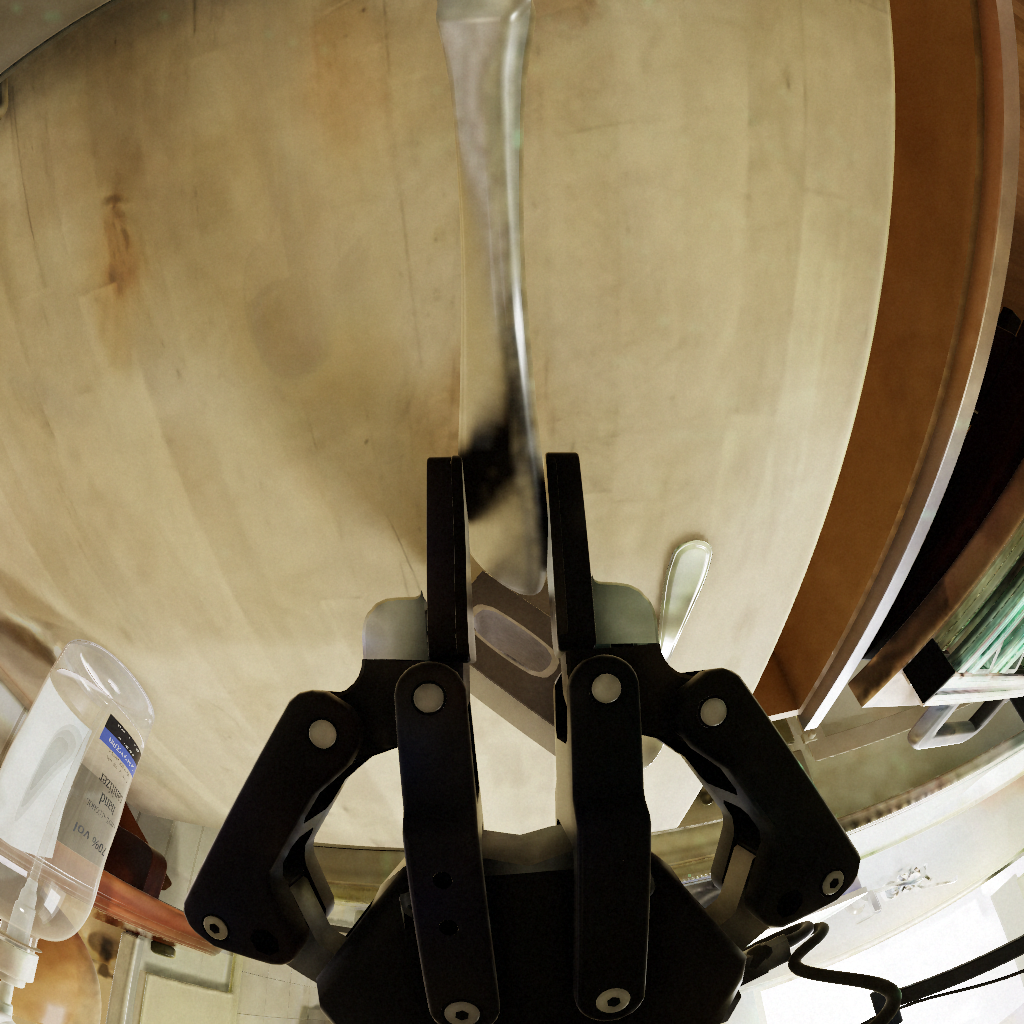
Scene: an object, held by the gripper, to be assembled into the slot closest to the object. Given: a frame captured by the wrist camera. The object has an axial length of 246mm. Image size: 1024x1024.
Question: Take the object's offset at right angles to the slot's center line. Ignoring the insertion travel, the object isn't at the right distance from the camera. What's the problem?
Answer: It's too far from the camera.
